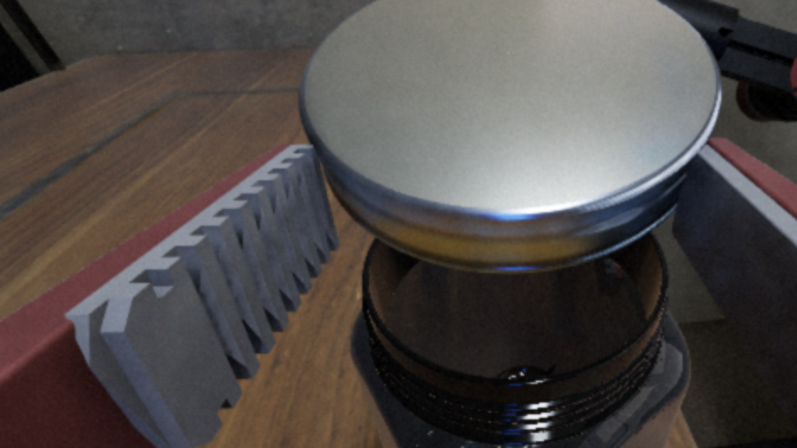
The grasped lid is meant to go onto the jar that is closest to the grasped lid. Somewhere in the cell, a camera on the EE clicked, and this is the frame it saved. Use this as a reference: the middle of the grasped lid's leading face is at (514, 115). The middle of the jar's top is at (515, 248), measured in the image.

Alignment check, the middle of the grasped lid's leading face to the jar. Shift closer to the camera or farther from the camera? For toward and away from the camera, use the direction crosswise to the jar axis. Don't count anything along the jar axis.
closer
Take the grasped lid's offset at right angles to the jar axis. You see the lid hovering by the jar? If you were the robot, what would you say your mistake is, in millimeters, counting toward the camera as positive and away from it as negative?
-7.5 mm
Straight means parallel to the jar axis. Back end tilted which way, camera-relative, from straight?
Toward the camera.
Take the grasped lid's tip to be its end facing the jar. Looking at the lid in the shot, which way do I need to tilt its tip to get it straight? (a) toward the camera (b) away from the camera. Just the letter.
a
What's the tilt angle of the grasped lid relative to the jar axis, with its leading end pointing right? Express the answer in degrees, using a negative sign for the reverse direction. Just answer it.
1
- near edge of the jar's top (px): (516, 386)
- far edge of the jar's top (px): (514, 172)
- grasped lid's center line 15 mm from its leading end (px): (513, 57)
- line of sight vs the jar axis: 49°
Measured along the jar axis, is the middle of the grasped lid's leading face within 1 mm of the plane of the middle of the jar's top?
no
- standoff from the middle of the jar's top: 33.5 mm
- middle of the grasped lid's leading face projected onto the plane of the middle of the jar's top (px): (515, 230)
